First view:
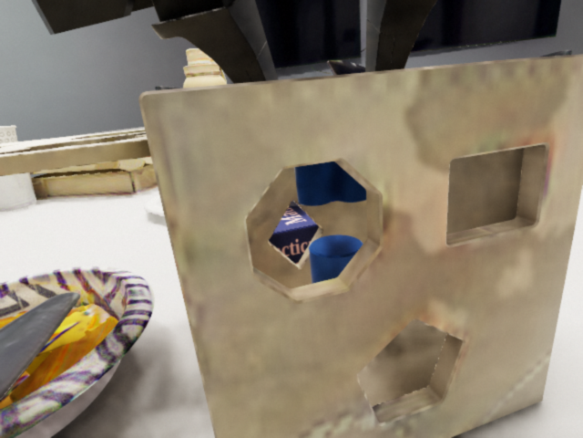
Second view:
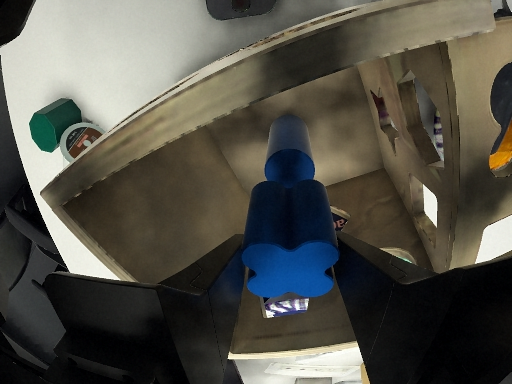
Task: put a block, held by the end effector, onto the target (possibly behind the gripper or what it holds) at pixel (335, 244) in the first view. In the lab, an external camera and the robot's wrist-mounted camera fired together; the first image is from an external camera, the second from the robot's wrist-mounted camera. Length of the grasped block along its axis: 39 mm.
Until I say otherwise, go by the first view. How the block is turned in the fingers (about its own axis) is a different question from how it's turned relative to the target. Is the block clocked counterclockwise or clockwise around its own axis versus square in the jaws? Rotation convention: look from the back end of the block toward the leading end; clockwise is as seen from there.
counterclockwise

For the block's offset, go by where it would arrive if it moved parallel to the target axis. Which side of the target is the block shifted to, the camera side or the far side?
The far side, 5.9 mm.

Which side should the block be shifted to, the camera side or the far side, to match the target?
The camera side, 5.9 mm.

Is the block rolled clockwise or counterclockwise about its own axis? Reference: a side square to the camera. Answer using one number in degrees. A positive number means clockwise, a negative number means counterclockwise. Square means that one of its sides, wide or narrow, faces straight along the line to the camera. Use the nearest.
-3

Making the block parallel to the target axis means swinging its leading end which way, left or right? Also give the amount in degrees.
left, 1°

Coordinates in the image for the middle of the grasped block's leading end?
(333, 194)

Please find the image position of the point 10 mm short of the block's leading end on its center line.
(331, 175)

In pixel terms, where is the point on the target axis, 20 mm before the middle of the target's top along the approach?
(333, 208)

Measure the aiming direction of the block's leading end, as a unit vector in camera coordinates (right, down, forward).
[0.11, 0.94, 0.33]

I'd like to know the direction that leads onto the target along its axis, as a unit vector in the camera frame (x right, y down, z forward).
[0.09, 0.94, 0.32]

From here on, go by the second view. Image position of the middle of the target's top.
(289, 172)

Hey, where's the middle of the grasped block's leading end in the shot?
(289, 210)

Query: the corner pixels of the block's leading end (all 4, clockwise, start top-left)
(248, 180), (327, 178), (323, 235), (256, 236)

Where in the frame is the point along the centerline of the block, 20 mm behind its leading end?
(289, 238)

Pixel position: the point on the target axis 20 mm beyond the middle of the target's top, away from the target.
(290, 193)

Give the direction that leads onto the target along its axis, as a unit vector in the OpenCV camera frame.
[0.10, -0.59, 0.80]

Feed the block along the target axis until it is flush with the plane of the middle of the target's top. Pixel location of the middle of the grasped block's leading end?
(289, 180)

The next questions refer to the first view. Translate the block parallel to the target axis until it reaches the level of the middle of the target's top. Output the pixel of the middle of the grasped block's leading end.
(335, 240)
